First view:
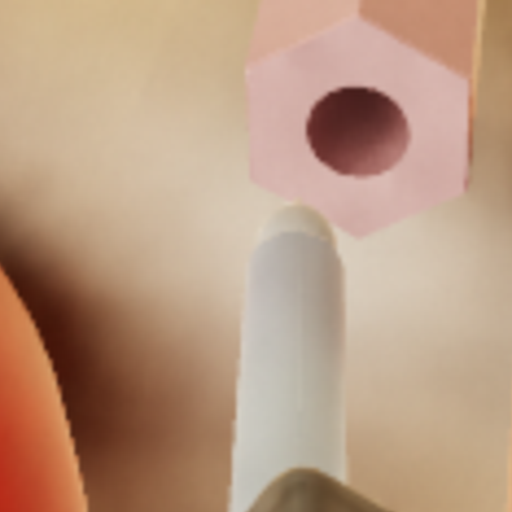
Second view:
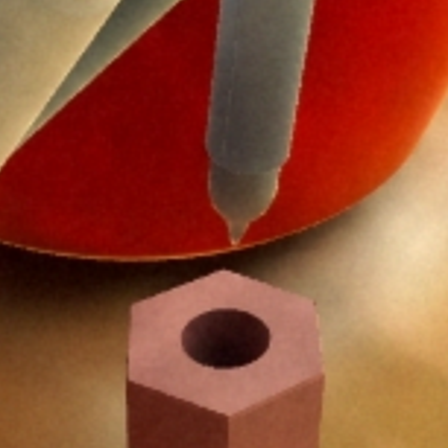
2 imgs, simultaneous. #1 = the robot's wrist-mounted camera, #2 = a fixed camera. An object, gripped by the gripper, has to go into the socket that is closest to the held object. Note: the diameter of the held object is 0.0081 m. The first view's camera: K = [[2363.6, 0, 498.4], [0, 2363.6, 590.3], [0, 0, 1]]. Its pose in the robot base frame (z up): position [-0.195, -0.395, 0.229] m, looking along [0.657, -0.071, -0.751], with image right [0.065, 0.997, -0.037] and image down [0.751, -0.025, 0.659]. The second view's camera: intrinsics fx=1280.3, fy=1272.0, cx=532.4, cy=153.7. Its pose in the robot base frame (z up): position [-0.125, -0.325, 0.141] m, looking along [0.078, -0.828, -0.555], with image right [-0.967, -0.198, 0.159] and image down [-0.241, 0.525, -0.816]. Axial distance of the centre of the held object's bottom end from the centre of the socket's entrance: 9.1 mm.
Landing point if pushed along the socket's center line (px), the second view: [232, 307]
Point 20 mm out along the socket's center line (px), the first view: [338, 256]
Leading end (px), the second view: [234, 243]
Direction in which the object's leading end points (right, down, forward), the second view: [-0.24, 0.73, 0.64]
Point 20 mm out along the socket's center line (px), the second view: [231, 187]
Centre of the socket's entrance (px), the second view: [226, 338]
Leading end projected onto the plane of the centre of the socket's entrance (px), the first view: [307, 146]
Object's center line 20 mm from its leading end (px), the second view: [254, 100]
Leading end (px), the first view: [297, 200]
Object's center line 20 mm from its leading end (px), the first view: [294, 309]

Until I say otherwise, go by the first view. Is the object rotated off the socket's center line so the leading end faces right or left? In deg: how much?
4.0° left

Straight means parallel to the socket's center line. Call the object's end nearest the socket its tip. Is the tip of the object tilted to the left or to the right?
The tip is tilted to the left.

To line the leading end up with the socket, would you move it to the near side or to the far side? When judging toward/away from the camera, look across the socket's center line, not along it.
Near side

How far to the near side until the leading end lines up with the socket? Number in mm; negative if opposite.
2.4

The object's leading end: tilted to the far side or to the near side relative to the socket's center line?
Far side

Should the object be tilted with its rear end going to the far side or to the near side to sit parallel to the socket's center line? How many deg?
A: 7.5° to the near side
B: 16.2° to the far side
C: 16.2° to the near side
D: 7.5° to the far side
D
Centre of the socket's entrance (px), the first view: [358, 132]

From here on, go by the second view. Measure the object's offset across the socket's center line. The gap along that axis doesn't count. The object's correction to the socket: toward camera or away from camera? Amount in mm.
Toward camera, 4.8 mm.

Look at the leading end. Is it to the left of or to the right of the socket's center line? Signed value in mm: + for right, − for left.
0.5

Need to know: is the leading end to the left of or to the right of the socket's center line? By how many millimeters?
0.5 mm right
